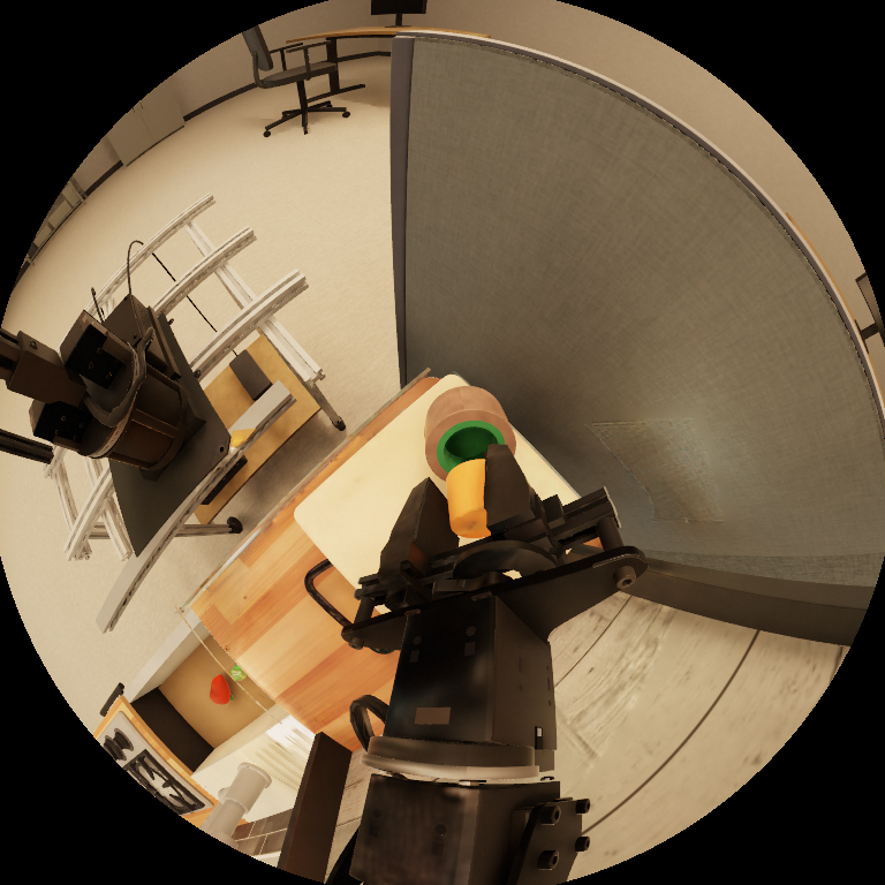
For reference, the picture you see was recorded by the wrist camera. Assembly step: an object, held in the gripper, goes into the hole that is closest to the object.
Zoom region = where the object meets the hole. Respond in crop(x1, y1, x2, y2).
crop(390, 400, 540, 550)
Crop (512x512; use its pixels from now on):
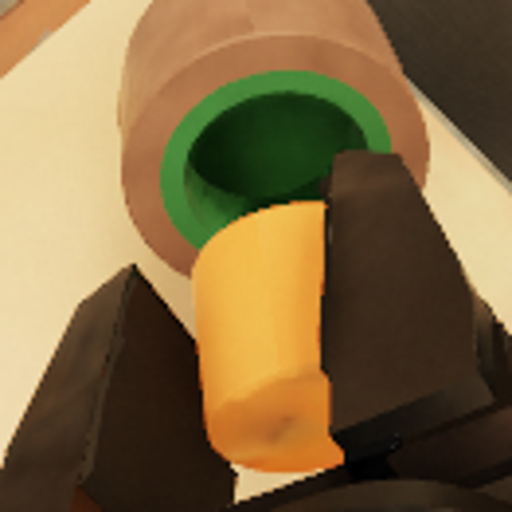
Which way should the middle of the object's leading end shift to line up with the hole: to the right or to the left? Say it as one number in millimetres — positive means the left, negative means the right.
-0.9
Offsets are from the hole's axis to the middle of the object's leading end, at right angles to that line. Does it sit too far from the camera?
Yes.
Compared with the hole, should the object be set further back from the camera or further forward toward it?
Further forward
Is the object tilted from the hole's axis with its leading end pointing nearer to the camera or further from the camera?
Nearer
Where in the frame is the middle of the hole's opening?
(278, 175)
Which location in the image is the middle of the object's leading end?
(291, 265)
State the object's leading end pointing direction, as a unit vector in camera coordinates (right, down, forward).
[-0.08, -0.70, 0.71]
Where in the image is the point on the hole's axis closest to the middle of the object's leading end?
(294, 248)
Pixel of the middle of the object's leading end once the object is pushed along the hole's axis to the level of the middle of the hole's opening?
(275, 191)
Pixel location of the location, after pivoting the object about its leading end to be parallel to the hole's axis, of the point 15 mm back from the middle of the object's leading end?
(305, 338)
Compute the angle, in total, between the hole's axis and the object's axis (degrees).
14°
